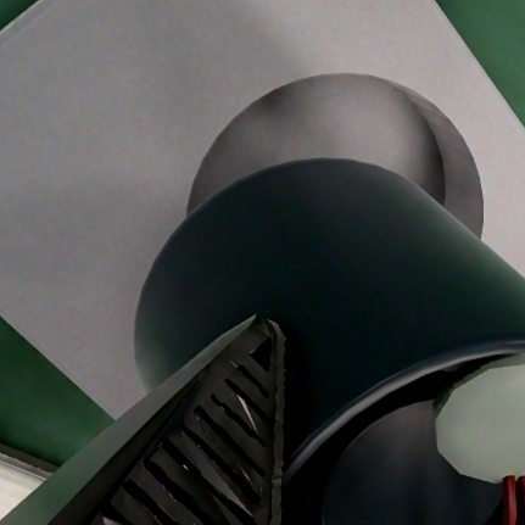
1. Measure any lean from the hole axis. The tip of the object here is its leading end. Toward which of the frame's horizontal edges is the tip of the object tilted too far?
Toward the top edge
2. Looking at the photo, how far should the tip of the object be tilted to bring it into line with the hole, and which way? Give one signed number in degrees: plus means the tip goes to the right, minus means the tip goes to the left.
5°
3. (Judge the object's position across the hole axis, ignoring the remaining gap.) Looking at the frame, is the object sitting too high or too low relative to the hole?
Too low
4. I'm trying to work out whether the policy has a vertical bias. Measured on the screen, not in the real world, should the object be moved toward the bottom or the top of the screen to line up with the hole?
Top
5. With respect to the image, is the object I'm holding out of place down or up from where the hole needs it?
down
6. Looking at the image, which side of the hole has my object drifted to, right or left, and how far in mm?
Left, 13.3 mm
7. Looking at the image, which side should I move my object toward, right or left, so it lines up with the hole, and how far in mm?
Right, 13.3 mm
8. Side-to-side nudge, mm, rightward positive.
13.3 mm
